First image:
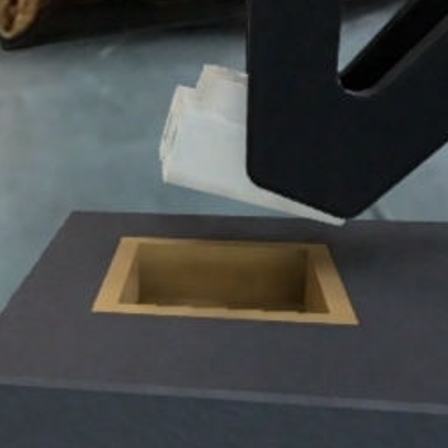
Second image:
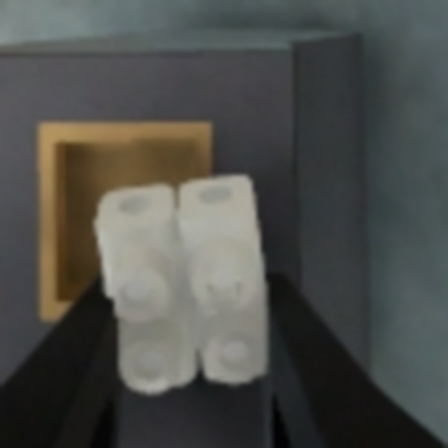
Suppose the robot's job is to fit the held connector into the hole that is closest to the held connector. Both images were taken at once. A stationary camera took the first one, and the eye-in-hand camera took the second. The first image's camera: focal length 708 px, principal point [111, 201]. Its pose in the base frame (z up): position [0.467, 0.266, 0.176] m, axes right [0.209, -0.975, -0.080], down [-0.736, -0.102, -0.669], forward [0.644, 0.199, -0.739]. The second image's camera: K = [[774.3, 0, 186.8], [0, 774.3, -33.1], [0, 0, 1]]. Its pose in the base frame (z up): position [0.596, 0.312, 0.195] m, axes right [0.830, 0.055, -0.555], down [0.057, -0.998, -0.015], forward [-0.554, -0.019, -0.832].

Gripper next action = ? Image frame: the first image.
Tilt the held connector's back end 15 degrees left, pivoting on its leading end. Turn it 7 degrees clockwise, as seen from its back end. Move the held connector 2.3 mm left and 10.1 mm to the near side. Then slide it straight in.
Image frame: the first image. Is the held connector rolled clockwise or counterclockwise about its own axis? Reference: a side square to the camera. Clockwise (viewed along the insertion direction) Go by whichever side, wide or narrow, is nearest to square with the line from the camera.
Counterclockwise
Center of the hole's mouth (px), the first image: [221, 273]
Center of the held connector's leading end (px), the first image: [241, 185]
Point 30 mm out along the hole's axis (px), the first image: [228, 42]
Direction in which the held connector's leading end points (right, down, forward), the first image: [-0.24, 0.92, 0.30]
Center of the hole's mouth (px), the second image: [125, 220]
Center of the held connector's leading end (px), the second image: [188, 257]
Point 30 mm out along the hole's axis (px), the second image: [96, 294]
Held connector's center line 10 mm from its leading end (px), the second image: [187, 302]
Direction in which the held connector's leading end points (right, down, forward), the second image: [0.02, -0.22, 0.98]
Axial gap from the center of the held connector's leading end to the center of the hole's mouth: 9.5 mm
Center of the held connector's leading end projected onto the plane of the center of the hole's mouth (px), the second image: [190, 237]
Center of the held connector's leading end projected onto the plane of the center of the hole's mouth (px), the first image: [239, 248]
